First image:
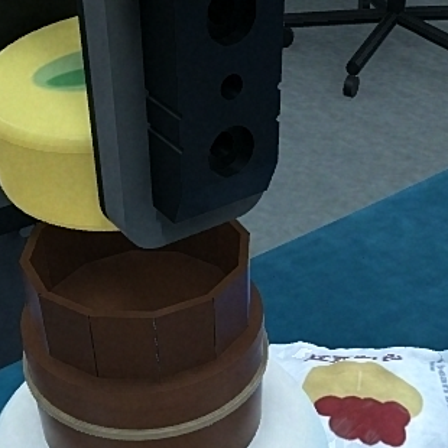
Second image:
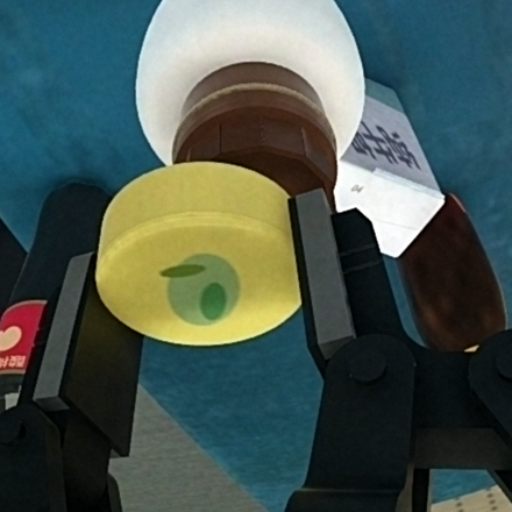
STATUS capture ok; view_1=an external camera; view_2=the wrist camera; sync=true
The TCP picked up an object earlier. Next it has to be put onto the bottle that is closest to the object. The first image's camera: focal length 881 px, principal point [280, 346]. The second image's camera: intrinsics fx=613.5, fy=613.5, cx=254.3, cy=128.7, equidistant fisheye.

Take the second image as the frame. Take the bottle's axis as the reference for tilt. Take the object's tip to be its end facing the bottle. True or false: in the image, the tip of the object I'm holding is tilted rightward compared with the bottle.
False
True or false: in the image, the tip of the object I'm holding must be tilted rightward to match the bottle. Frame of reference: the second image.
True
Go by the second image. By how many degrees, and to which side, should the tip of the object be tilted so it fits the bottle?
2° to the right
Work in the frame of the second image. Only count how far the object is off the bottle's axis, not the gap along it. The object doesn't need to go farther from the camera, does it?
Yes, it does.
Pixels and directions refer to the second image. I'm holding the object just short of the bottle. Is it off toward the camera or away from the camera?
It's off toward the camera.
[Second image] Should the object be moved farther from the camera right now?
Yes
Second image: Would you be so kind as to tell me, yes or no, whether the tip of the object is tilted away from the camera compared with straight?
No
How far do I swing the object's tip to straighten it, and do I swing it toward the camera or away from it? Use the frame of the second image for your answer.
6°, away from the camera
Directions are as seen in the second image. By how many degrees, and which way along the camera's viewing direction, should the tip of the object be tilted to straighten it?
6° away from the camera
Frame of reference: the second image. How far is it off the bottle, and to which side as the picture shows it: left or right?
11.6 mm to the left
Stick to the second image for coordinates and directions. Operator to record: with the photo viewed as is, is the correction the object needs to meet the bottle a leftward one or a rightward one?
Rightward
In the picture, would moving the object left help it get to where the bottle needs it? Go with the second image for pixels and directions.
No
